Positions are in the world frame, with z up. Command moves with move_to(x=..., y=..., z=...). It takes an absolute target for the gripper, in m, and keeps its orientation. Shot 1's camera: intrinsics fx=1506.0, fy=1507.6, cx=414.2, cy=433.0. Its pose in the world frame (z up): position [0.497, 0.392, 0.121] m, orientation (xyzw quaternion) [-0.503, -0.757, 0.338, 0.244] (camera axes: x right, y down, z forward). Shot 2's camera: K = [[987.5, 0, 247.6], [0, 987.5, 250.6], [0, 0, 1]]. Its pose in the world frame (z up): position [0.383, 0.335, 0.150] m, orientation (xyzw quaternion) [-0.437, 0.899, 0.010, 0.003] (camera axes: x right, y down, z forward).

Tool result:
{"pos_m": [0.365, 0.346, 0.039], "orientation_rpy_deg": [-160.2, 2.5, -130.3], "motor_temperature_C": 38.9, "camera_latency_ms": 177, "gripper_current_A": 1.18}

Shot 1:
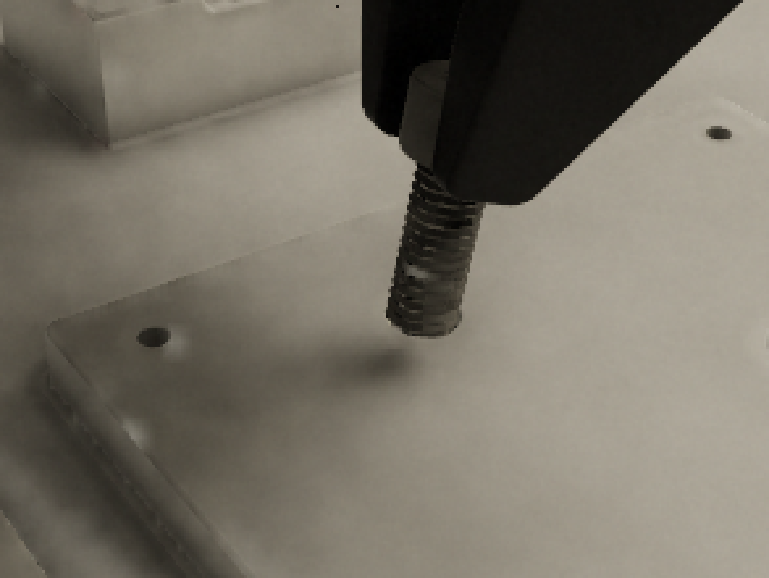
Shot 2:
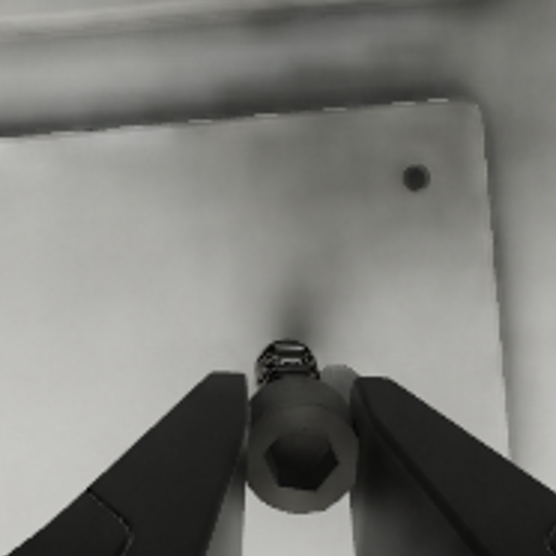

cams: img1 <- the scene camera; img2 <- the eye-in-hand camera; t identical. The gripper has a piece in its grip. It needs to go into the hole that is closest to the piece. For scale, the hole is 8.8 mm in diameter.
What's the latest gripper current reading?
1.18 A
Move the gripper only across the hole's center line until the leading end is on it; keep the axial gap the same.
move_to(x=0.357, y=0.343, z=0.039)
